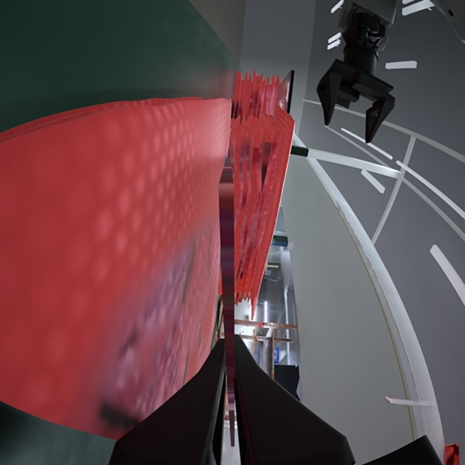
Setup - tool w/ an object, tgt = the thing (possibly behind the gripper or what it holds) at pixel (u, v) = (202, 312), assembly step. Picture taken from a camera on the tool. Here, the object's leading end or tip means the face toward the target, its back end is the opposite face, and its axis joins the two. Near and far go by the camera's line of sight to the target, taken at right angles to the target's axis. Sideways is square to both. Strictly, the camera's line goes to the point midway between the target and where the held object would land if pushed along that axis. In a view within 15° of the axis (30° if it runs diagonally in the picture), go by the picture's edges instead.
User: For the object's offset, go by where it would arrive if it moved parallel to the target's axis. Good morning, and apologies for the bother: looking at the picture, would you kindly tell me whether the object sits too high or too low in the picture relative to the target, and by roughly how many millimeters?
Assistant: Too low, by 3 mm
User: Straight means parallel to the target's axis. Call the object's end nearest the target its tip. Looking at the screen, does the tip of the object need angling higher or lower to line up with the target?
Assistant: Higher
